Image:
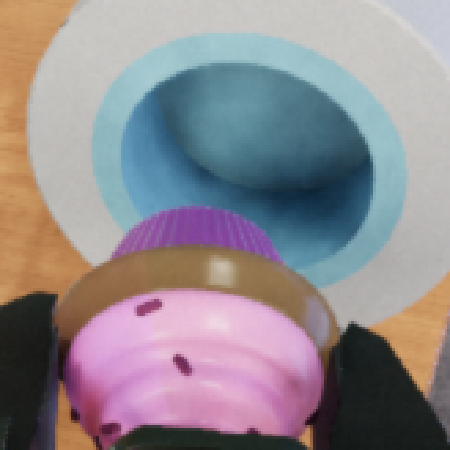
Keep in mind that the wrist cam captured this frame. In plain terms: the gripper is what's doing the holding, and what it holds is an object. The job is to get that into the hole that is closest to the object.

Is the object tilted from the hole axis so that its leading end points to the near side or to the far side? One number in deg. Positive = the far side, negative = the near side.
-0.7
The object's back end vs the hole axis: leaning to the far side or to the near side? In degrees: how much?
0.7° to the far side
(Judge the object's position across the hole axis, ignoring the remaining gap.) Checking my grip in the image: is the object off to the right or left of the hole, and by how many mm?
Left, 3.6 mm
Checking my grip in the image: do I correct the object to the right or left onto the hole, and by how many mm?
Right, 3.6 mm
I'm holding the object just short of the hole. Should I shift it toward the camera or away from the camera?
I should shift it toward the camera.
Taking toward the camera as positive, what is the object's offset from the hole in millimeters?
-5.2 mm
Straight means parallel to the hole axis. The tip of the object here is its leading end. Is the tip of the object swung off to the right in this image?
No.
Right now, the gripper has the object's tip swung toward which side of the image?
Left
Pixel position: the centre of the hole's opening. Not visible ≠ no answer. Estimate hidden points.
(244, 176)
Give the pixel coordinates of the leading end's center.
(196, 260)
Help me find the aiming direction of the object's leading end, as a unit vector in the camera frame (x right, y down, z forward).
[0.04, -0.72, 0.70]
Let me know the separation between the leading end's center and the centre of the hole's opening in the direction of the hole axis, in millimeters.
23.0
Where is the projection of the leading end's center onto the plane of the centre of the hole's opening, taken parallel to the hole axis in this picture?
(221, 189)
